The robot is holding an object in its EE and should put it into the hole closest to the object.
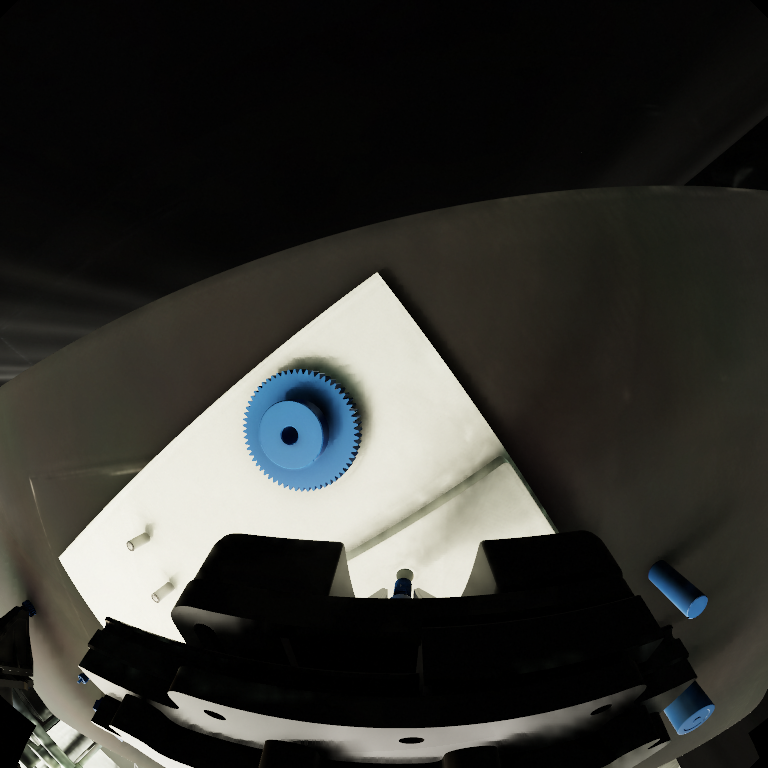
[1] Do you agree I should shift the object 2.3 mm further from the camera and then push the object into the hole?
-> No. Tilt the object's rear end 5° further from the camera, pivoting on its leading end. Then make that move, and push it straight in.

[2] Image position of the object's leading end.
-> [403, 584]

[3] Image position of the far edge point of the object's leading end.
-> [402, 591]

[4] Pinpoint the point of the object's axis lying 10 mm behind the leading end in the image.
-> [402, 594]

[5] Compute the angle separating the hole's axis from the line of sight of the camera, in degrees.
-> 32

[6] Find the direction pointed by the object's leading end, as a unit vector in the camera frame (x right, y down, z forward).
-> [0.10, 0.05, 0.99]

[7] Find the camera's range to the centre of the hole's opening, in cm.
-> 19.5 cm

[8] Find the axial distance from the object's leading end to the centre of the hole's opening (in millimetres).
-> 12.1

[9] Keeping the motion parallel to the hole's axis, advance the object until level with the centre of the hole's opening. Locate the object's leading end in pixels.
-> [405, 572]

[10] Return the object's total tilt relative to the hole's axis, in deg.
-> 5
